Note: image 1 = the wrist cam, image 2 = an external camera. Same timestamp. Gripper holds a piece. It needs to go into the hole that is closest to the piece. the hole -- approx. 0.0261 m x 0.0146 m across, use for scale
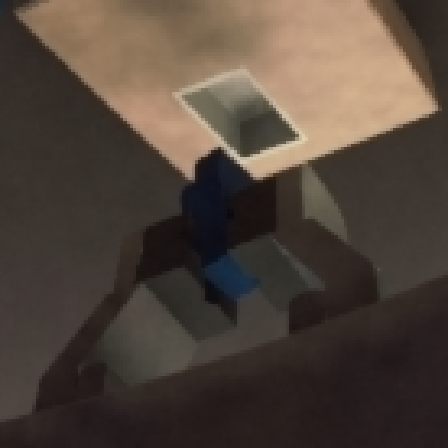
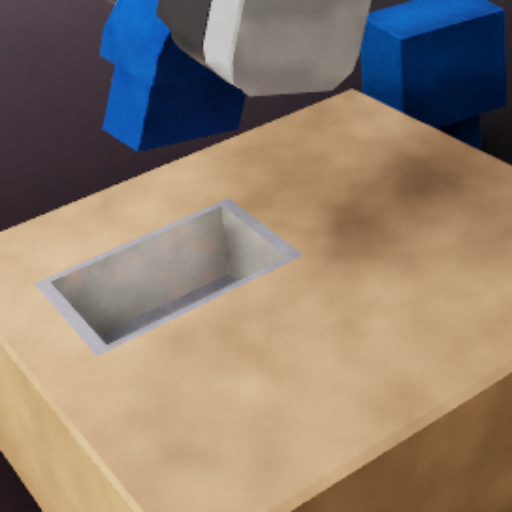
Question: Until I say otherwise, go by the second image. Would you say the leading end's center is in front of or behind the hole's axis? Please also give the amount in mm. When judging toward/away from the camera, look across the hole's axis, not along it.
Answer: behind, 1.9 mm
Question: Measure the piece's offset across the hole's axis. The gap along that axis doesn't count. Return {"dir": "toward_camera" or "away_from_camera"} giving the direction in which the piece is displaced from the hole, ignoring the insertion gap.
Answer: {"dir": "away_from_camera"}
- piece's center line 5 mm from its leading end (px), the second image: (180, 90)
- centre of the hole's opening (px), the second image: (169, 269)
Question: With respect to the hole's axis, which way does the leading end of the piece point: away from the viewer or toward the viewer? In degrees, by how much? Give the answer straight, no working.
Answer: toward, 4 deg
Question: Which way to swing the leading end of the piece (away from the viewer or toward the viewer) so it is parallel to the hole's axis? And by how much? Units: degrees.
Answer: away, 4 deg
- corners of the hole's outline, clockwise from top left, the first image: (180, 96), (242, 71), (301, 137), (242, 159)
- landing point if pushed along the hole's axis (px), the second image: (186, 258)
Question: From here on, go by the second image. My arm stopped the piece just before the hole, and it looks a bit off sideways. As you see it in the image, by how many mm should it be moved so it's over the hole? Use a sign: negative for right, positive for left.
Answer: +2.1 mm
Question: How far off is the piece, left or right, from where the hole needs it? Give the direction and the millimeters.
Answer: 2.1 mm right
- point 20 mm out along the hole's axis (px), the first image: (248, 197)
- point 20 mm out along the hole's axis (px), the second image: (153, 118)
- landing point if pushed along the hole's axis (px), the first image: (233, 112)
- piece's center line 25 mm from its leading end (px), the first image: (235, 271)
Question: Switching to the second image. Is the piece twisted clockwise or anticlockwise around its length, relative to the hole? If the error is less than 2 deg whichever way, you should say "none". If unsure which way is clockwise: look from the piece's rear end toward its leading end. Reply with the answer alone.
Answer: anticlockwise
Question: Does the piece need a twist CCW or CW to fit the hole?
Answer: It needs a 12° twist CW.
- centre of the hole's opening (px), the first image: (242, 118)
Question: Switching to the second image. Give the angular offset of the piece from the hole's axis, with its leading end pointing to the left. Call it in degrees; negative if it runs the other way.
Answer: 17
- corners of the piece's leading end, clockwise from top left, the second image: (100, 129), (203, 108), (240, 128), (137, 152)
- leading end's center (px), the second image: (172, 129)
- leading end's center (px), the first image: (237, 181)
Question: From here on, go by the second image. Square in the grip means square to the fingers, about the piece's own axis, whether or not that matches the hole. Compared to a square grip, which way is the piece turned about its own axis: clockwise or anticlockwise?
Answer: anticlockwise
